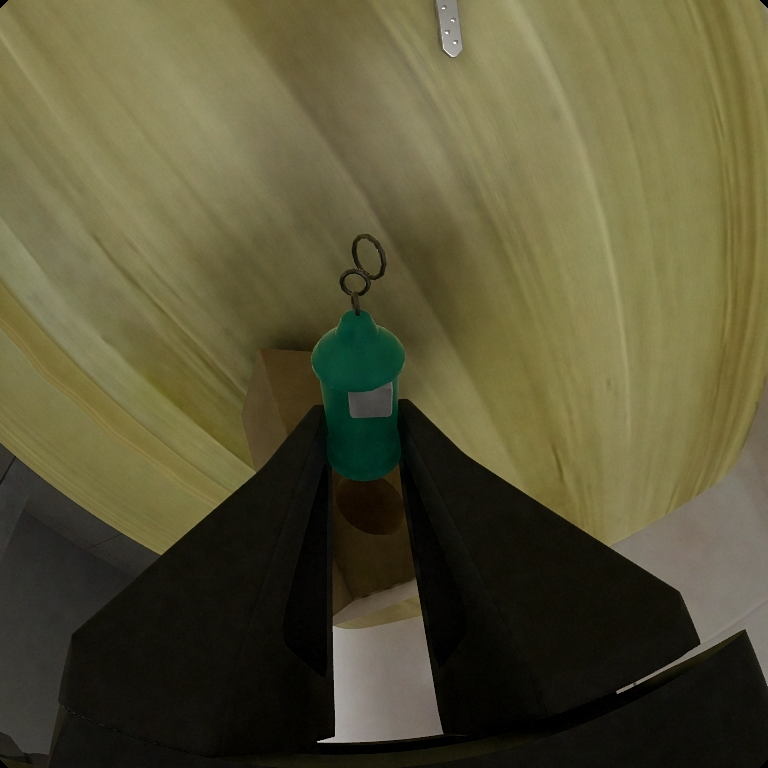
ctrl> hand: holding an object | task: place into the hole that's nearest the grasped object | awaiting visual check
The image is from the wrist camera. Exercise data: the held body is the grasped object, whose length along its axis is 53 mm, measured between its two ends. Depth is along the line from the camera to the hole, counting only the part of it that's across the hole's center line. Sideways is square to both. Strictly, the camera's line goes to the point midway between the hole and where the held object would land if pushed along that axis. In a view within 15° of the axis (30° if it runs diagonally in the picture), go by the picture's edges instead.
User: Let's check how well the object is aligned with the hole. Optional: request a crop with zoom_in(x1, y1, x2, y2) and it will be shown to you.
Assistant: zoom_in(150, 260, 580, 690)
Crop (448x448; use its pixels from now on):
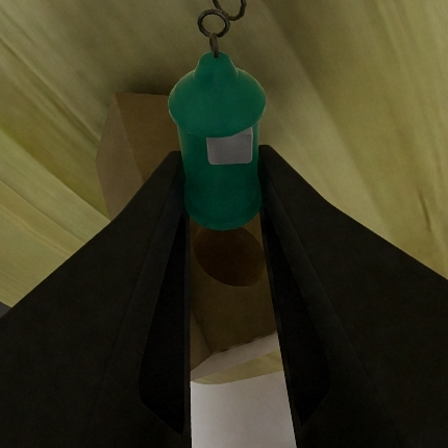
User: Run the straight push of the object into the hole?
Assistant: Not yet. Swing the object's back end 19° to the right and 18° further from the camera, pivoting on its leading end. Move the object 10.2 mm to the right and 5.7 mm further from the camera. Then guide it straight in.
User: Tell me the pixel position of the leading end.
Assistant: (223, 197)
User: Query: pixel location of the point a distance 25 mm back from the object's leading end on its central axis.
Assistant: (218, 121)
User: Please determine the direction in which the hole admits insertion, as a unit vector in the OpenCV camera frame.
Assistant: [-0.42, 0.73, 0.54]
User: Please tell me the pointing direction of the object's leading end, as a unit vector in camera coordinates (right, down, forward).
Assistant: [0.00, 0.72, 0.70]
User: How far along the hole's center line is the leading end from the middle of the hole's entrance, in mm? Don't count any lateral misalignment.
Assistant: 21.8 mm
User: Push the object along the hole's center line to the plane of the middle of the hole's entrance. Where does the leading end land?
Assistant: (192, 245)
